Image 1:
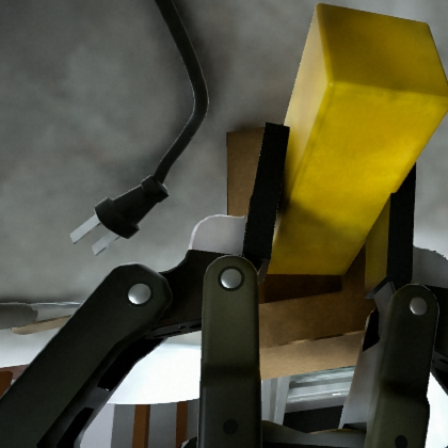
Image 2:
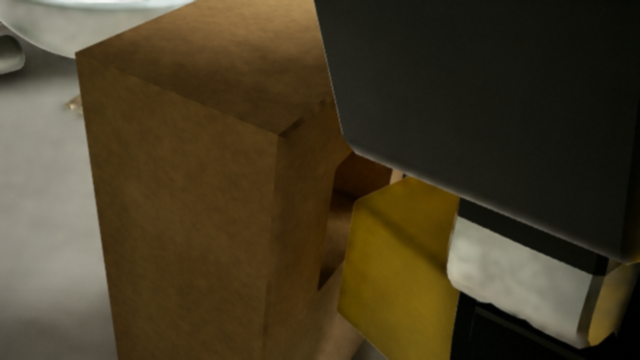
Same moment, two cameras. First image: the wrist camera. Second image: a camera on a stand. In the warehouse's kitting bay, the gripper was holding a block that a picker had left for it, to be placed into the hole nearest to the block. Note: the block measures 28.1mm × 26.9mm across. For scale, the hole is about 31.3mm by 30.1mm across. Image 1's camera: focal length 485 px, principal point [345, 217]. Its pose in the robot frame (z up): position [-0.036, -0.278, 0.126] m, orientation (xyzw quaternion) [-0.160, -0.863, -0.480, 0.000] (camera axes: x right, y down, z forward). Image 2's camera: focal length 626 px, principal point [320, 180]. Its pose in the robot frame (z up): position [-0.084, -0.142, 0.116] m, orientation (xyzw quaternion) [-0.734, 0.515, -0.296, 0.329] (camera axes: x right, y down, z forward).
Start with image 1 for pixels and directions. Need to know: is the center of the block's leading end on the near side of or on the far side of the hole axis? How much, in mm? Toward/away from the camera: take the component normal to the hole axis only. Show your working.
Image 1: leading end at [302, 240], hole at [294, 260]
Image 2: leading end at [396, 230], hole at [363, 192]
Let g be the gap along the axis, d the offset away from image 1's camera, and s the offset to the right in image 1
s ≈ 4.4 mm
In image 1 it looks 5.5 mm out along the axis: 0.49 g + 0.87 d - 0.02 s = 5.5
In image 2 it looks 8.5 mm out along the axis: 0.96 g + 0.2 d - 0.18 s = 8.5
Solving: g = 9.4 mm, d = 1.1 mm
=> Far side, 1.1 mm
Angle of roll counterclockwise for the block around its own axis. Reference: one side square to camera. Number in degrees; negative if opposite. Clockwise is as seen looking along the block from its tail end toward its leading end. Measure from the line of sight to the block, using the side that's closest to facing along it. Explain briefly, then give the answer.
Across its leading end, its midline runs from [261, 239] to [340, 242]
Square to the camera, that would run from [264, 225] to [338, 256]
So it's rolled about 25° counterclockwise
=> 25
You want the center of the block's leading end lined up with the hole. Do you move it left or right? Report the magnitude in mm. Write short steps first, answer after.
Leading end at [302, 240], hole at [294, 260]
Gap along the axis ≈ 9.4 mm
Pushed straight in, it lands at [305, 253]
Its miss has a component of 12.1 px right
Scale that way ≈ 2.76 px/mm
Offset = 12.1 / 2.76 = 4.4 mm
=> Left, 4.4 mm
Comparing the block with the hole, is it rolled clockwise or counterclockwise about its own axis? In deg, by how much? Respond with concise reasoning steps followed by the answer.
Across its leading end, its midline runs from [261, 239] to [340, 242]
Matched to the hole, that would run from [261, 239] to [340, 242]
So it's rolled about 0°
=> 0 degrees
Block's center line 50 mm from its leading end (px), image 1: [342, 147]
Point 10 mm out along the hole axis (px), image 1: [290, 246]
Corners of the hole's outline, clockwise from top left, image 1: [251, 231], [332, 219], [343, 291], [253, 305]
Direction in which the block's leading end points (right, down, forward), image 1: [-0.29, 0.54, 0.79]
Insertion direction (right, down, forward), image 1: [0.07, 0.54, 0.84]
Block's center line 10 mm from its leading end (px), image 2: [436, 260]
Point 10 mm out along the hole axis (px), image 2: [410, 212]
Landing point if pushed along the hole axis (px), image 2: [352, 211]
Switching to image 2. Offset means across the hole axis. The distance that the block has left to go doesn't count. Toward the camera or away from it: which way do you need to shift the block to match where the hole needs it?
Away
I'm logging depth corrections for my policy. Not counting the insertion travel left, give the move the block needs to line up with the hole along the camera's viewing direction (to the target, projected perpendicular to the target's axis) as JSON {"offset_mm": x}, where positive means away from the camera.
{"offset_mm": 1.9}
